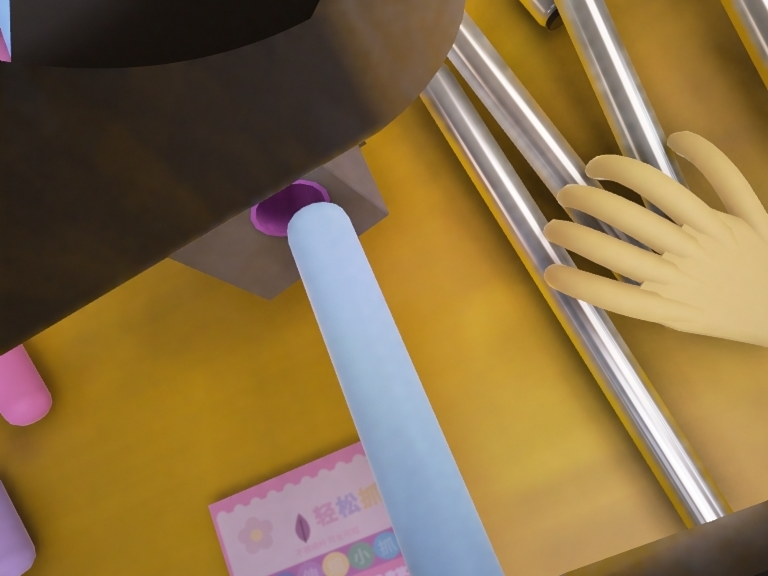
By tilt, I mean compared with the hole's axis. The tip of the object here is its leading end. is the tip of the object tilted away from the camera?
no

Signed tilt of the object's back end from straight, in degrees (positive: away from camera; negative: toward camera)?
+3°

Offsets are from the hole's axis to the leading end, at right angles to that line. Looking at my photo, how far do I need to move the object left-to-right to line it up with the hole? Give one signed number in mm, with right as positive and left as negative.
-3.8 mm

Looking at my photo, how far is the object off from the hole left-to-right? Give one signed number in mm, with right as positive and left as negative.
+3.8 mm

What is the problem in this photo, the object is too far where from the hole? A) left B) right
B
